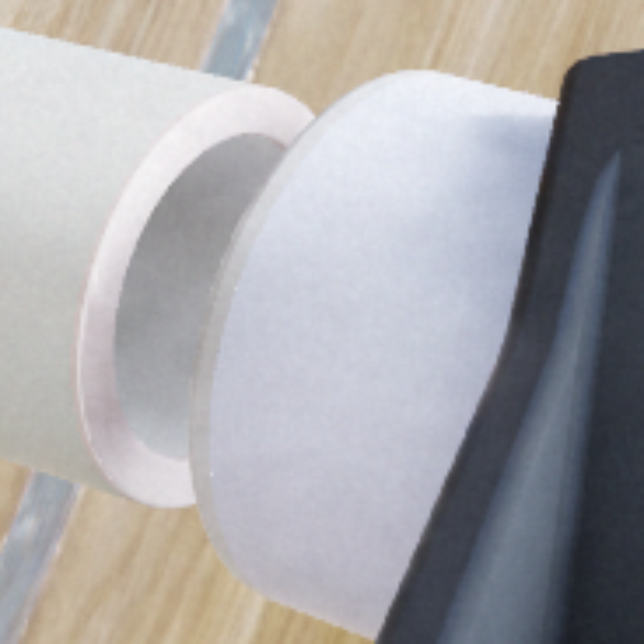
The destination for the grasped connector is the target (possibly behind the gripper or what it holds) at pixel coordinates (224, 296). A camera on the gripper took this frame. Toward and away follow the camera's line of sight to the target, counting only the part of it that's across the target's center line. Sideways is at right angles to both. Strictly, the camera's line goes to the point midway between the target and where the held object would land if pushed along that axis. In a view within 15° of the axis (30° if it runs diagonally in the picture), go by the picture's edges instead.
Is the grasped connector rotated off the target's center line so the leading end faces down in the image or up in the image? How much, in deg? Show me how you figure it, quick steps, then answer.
Leading end at x=359, y=330
10 mm back along its center line: x=488, y=370
If it were straight, that would be at x=491, y=366
The difference has a component of 4.9 px down in the image
At about 16.86 px/mm, that's 4.9 / 16.86 = 0.3 mm
Its rear end leans asin(0.3 / 10) = 2° that way, so its leading end points up in the image
Answer: Up, 2°

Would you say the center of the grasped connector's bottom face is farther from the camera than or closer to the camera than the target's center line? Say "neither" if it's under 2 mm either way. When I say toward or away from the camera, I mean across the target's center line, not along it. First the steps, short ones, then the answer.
Leading end at x=359, y=330, target at x=224, y=296
Gap along the axis ≈ 8.4 mm
Pushed straight on, it lands at x=254, y=301
Its miss has a component of 30.2 px farther from the camera
Scale that way ≈ 8.98 px/mm
Offset = 30.2 / 8.98 = 3.4 mm
Answer: Farther

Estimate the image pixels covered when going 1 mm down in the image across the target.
16.3

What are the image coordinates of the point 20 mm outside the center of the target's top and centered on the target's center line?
x=486, y=368

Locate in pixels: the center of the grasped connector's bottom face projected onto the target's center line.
x=330, y=325
